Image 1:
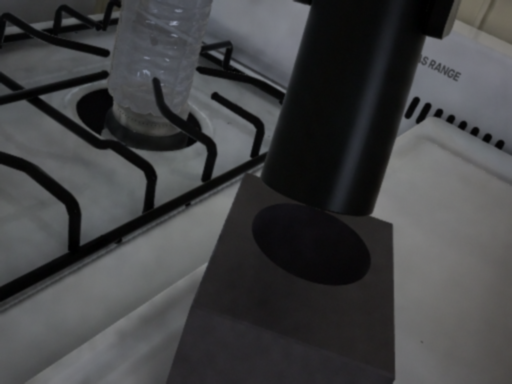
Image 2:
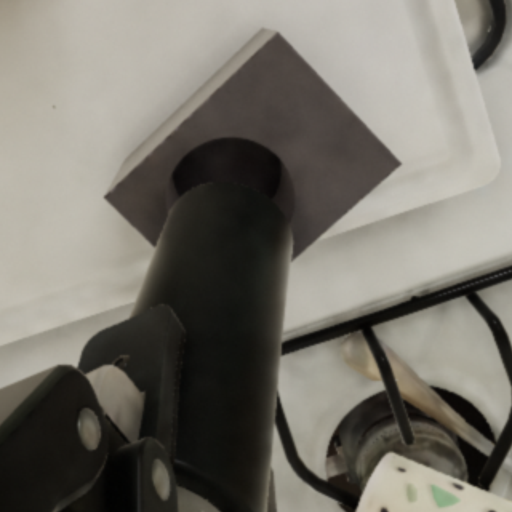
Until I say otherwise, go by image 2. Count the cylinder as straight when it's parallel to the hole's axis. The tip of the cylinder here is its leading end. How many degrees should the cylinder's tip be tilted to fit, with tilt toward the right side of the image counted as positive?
-12.0°

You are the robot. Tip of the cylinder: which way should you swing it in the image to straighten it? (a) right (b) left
b

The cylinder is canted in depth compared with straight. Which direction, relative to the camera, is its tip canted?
Toward the camera

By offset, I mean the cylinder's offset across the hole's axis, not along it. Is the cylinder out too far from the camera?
Yes

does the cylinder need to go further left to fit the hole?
no

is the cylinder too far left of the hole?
yes
